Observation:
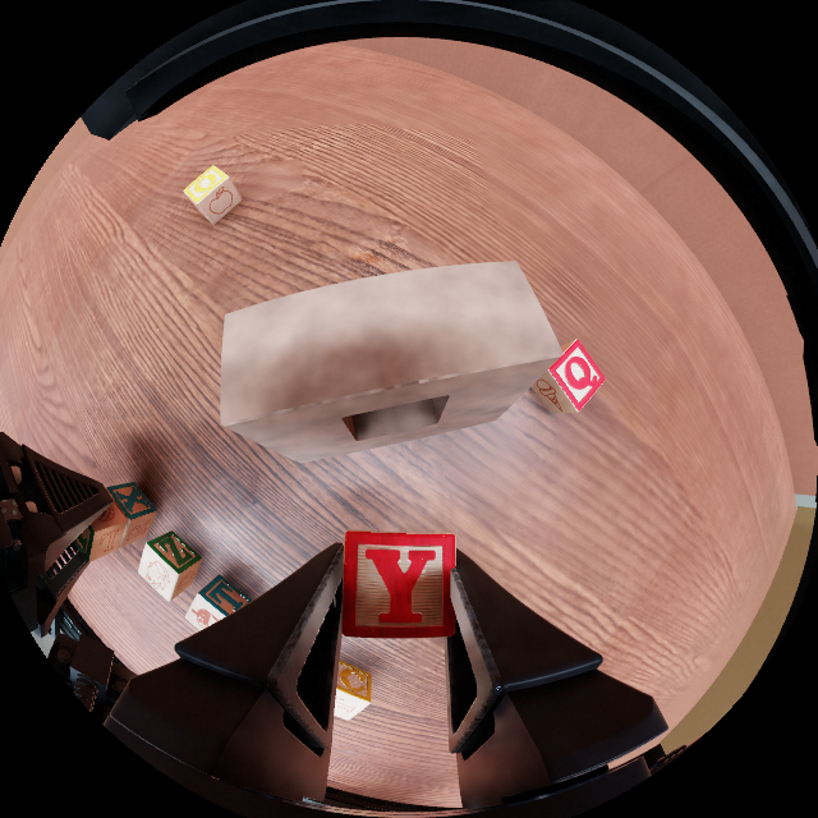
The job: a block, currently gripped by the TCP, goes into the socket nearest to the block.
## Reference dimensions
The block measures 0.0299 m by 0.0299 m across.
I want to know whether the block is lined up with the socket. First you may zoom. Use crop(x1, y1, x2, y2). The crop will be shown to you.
crop(240, 340, 600, 700)
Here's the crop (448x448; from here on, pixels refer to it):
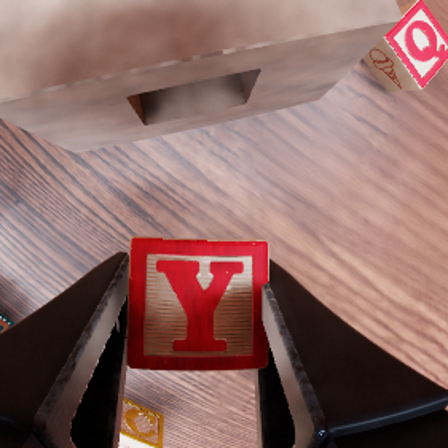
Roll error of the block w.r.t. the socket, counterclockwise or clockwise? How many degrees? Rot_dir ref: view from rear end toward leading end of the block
5.4° clockwise
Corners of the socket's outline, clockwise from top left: (125, 96), (261, 67), (246, 104), (144, 126)
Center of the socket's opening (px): (195, 101)
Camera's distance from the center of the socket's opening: 9.7 cm
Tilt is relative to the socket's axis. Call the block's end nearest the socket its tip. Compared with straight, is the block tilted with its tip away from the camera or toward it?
It's tilted with its tip away from the camera.
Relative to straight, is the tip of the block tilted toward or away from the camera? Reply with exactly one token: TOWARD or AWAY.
AWAY
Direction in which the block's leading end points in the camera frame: [0.01, -0.90, 0.44]
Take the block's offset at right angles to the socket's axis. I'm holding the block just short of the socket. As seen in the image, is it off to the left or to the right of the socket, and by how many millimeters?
To the left, 7.7 mm
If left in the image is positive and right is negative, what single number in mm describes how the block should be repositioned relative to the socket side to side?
-7.7 mm
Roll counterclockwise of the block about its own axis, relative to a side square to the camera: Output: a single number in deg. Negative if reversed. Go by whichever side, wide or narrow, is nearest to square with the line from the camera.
-3.9
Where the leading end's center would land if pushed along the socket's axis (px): (166, 109)
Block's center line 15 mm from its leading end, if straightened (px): (209, 296)
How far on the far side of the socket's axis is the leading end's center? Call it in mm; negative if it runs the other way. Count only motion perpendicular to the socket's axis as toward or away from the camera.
2.2
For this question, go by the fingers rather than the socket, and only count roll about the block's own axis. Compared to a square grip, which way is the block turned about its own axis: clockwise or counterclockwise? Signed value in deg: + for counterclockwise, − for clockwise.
-5.1
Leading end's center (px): (195, 240)
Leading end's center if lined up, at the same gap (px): (226, 234)
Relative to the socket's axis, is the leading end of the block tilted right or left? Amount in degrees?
13.9° right
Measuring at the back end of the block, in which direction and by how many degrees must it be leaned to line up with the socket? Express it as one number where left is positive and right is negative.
-13.9°
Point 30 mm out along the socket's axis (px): (222, 216)
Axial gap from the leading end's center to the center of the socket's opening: 34.7 mm
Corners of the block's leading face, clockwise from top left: (129, 234), (270, 238), (243, 243), (140, 240)
